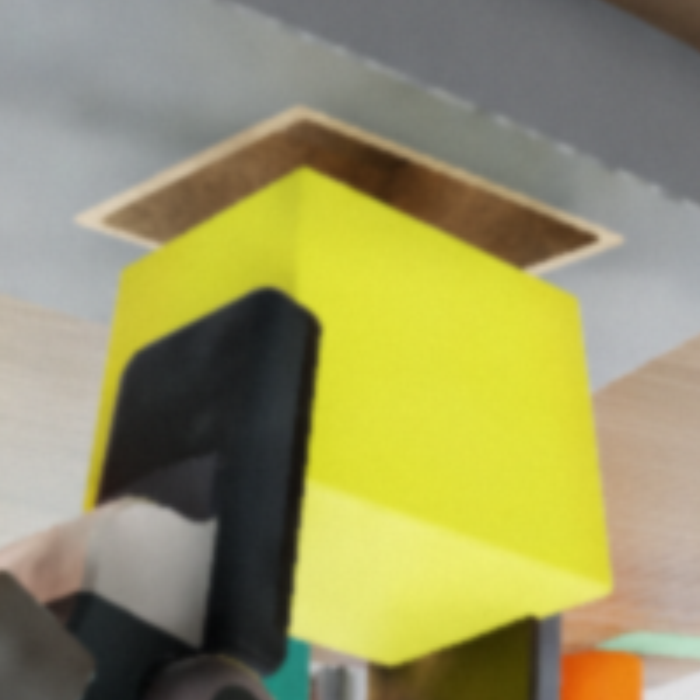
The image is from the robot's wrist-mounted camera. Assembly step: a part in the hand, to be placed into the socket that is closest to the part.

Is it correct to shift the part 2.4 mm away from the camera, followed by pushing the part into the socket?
Not yet. Tilt the part's back end 12.2° away from the camera, pivoting on its leading end. Then make that move, and push it straight in.
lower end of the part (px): (351, 283)
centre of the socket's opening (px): (350, 229)
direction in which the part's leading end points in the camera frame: [0.01, -0.73, 0.68]
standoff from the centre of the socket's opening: 9.0 mm
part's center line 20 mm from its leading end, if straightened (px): (348, 440)
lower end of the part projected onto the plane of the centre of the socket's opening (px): (352, 219)
